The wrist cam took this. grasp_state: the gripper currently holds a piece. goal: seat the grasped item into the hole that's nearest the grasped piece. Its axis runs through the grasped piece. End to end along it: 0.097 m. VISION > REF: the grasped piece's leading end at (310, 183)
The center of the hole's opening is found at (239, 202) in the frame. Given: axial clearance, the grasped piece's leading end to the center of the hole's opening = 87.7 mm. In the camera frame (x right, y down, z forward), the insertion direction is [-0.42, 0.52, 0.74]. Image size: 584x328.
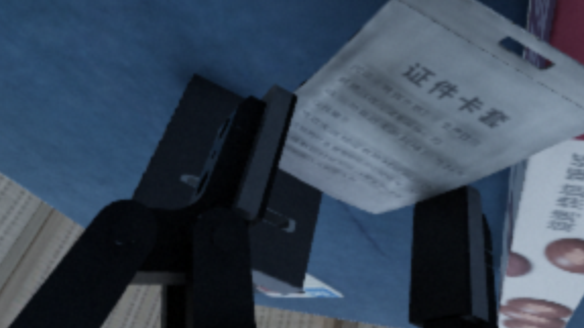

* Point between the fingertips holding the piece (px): (361, 157)
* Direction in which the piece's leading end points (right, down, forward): [-0.42, 0.51, 0.76]
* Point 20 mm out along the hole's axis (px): (253, 191)
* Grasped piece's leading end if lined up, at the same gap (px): (320, 139)
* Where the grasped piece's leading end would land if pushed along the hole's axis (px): (228, 236)
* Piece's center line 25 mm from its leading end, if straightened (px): (347, 158)
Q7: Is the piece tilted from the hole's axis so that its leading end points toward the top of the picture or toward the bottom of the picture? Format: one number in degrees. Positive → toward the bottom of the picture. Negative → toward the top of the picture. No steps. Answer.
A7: -1
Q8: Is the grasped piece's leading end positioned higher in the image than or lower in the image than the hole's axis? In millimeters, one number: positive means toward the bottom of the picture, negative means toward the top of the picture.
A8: 17
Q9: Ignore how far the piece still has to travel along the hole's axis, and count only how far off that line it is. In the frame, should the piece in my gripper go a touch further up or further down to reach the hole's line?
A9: up
